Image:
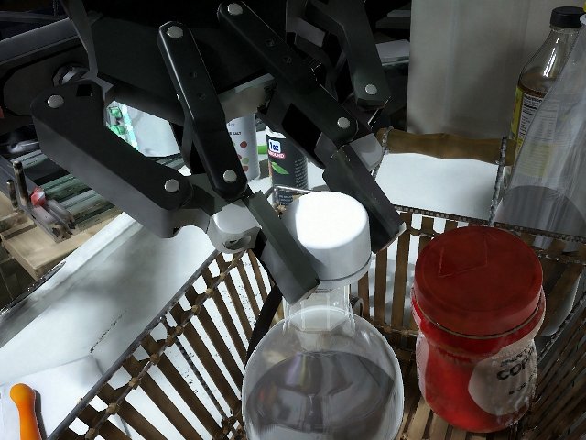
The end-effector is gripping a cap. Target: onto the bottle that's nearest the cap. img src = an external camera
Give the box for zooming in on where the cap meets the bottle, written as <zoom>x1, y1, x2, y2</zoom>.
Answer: <zoom>240, 170, 390, 320</zoom>
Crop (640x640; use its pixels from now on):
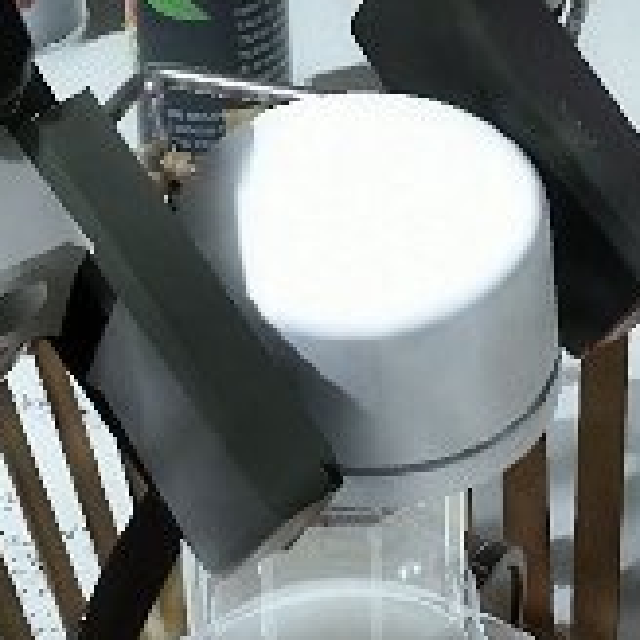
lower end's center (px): (376, 375)
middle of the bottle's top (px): (322, 445)
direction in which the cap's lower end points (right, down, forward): [0.09, 0.76, 0.64]
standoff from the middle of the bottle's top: 7 mm
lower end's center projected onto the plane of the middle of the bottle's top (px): (378, 437)
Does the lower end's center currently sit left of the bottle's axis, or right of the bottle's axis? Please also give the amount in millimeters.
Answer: 5 mm right
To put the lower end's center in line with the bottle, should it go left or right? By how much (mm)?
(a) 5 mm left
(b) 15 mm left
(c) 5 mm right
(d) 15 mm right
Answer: a
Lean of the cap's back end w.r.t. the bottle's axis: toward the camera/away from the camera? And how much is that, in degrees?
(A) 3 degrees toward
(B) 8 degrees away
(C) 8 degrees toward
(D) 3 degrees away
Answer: C
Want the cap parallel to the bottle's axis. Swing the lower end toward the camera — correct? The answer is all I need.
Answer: yes
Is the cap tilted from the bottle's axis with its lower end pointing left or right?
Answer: right
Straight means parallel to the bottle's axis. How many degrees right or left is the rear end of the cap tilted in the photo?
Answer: 2° left.
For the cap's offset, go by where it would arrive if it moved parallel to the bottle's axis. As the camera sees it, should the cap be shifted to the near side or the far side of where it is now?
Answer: the near side
